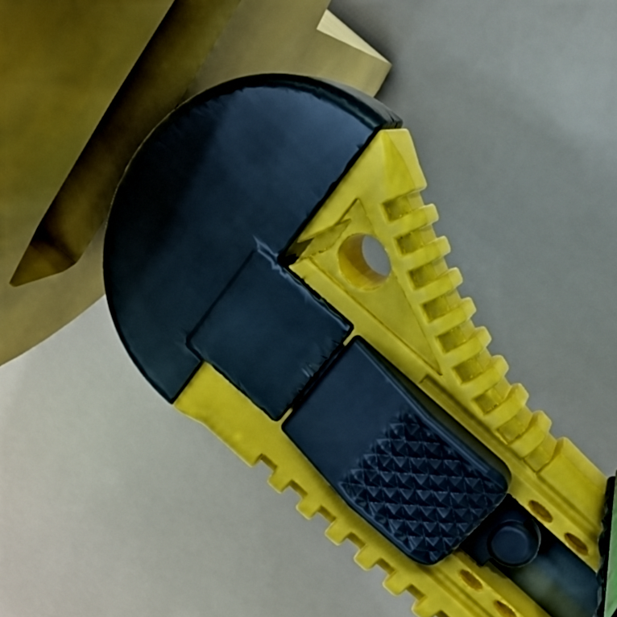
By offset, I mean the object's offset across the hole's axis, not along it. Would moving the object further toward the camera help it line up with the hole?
Yes
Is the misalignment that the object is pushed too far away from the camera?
Yes
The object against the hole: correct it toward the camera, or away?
toward the camera
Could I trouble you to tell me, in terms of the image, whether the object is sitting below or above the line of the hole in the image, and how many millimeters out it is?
Below, 2 mm
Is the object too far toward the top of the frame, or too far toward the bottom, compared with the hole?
Too far toward the bottom
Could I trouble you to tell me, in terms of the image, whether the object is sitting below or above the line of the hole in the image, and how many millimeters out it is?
Below, 2 mm
